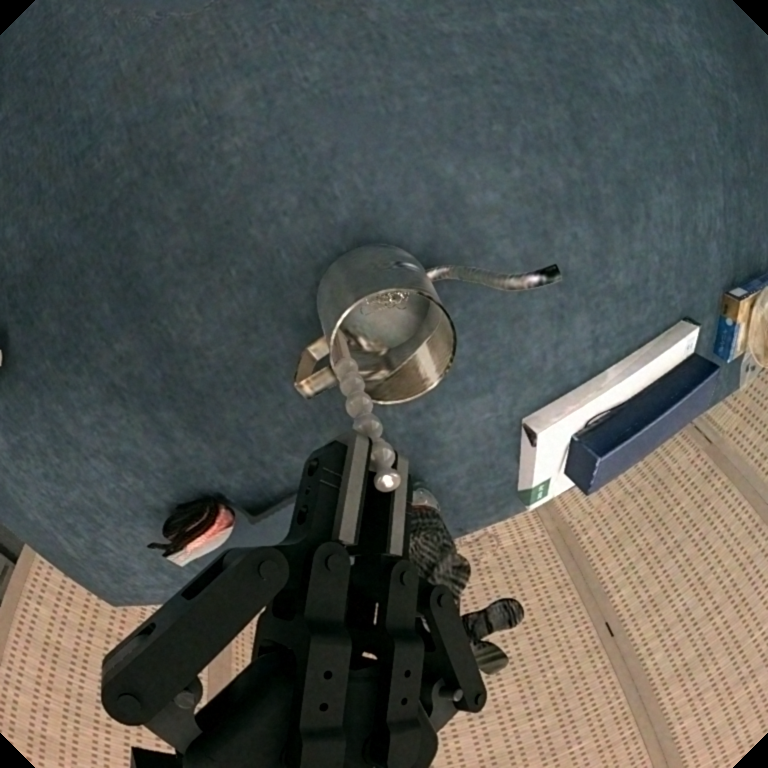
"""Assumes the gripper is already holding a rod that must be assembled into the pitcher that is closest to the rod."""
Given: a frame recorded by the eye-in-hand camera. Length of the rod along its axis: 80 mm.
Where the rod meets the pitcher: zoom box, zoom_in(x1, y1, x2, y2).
zoom_in(190, 120, 580, 510)
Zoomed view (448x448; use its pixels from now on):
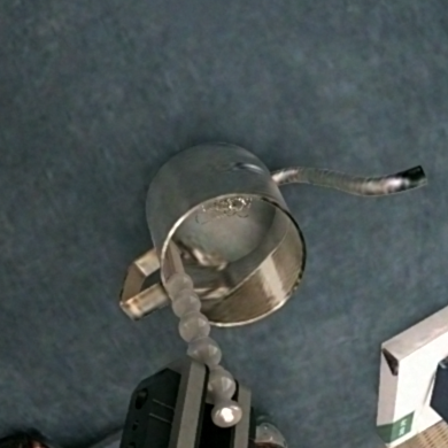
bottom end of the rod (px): (179, 283)
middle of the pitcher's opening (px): (235, 264)
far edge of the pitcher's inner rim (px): (246, 321)
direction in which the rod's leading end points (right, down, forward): [-0.25, -0.49, 0.83]
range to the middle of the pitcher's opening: 17.4 cm
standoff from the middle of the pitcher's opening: 1.0 mm
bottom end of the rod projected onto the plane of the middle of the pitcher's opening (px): (179, 282)
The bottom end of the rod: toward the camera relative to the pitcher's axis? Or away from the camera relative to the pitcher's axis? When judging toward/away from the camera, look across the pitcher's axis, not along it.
away
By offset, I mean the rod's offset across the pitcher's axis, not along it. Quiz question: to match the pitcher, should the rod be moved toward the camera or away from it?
Toward it
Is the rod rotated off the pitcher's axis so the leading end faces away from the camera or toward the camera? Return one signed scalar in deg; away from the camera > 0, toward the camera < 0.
1.1
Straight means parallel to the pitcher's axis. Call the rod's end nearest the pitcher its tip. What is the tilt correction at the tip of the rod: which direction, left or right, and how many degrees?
Right, 6.3°
